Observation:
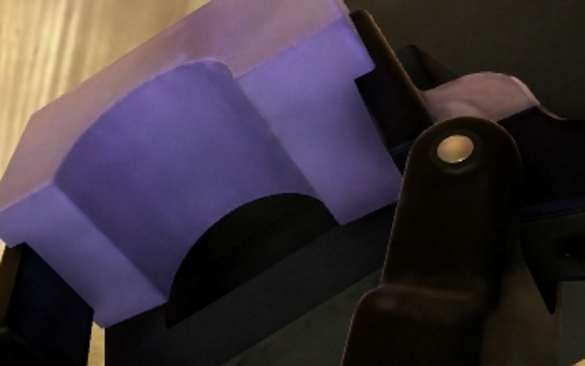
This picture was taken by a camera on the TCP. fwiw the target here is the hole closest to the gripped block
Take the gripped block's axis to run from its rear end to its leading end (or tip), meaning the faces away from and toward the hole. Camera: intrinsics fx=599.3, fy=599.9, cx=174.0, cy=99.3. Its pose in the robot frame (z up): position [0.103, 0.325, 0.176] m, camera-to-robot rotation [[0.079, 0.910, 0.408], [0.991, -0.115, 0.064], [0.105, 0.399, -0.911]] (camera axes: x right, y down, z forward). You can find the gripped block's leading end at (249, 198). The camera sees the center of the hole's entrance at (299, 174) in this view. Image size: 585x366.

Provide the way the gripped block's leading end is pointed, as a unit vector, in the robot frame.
[0.86, 0.50, -0.02]
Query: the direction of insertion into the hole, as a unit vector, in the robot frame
[0.86, 0.52, 0.00]
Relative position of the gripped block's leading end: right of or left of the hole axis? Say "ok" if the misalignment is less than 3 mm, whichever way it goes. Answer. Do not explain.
left
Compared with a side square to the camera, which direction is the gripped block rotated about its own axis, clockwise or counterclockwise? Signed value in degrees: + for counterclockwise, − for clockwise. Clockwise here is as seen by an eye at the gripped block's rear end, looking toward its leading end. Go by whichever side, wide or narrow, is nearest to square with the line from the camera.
-21
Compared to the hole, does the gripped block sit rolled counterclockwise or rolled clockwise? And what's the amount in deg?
11 degrees clockwise
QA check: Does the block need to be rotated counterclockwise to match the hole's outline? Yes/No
Yes
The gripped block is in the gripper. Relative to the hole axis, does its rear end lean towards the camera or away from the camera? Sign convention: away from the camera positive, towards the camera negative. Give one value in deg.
-1
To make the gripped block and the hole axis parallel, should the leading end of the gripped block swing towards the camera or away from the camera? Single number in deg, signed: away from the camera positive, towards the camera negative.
-1
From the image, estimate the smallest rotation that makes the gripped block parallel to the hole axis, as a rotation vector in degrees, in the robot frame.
[0, -1, 1]
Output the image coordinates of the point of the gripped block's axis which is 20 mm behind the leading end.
(199, 135)
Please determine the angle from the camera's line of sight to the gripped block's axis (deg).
55
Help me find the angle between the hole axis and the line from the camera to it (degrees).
55
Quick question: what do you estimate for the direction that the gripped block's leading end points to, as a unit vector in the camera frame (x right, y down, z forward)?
[0.57, 0.72, 0.40]
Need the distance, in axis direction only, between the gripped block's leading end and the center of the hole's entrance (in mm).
2
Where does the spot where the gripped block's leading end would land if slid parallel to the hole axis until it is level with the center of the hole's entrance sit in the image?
(253, 204)
